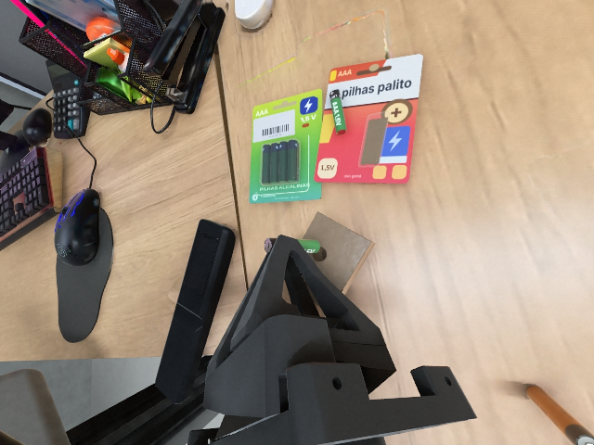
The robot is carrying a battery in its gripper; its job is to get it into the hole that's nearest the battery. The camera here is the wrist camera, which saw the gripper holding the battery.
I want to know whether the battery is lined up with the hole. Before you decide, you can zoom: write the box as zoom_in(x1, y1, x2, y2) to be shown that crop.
zoom_in(260, 200, 360, 300)
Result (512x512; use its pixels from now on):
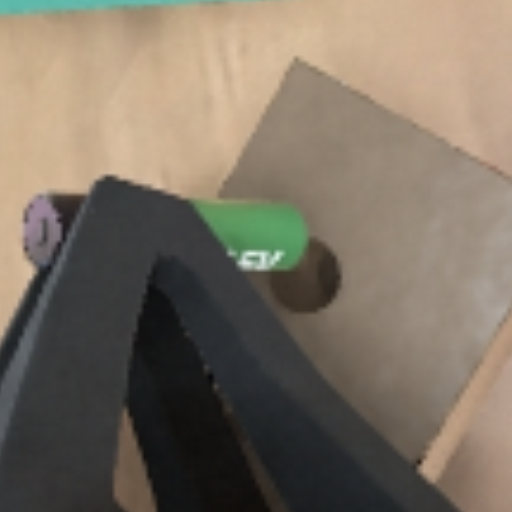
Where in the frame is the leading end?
(284, 236)
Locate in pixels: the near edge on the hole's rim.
(340, 276)
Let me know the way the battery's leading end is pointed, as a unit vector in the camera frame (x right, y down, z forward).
[0.78, 0.09, 0.62]
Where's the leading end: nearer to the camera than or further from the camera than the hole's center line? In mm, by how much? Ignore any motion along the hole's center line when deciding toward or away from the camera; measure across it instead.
Further, 1.6 mm
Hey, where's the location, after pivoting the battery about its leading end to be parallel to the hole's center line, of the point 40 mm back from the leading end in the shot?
(178, 228)
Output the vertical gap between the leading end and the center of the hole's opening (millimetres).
4.7 mm
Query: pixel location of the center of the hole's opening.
(303, 275)
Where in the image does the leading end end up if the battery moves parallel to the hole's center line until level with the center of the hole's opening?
(294, 237)
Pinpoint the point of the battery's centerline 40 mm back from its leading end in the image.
(63, 231)
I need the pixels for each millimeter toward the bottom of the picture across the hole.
6.5
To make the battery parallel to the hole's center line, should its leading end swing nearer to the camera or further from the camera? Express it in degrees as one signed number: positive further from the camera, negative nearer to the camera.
27.5
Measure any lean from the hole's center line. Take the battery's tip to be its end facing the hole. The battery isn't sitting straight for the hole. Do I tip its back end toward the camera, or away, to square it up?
Toward
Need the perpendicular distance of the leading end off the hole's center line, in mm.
6.1 mm
